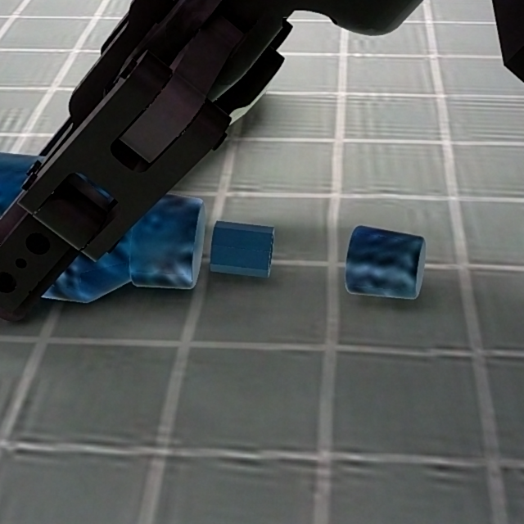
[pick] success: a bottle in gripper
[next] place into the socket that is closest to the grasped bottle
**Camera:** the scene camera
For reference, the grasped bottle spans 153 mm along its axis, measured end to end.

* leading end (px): (271,252)
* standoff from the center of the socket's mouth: 25 mm

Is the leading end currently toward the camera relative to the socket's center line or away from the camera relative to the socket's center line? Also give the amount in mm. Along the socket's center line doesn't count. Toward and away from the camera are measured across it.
away, 9 mm

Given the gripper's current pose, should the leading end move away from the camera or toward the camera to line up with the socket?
toward

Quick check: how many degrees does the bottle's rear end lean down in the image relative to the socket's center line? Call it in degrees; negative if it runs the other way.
1
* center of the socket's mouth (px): (351,258)
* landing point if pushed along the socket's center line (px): (356,263)
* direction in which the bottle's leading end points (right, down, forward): [0.99, 0.11, -0.06]

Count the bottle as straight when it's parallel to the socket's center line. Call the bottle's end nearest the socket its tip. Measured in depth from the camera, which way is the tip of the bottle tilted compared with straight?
Away from the camera

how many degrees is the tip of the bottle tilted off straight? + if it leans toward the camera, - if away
-10°
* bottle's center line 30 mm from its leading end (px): (168,240)
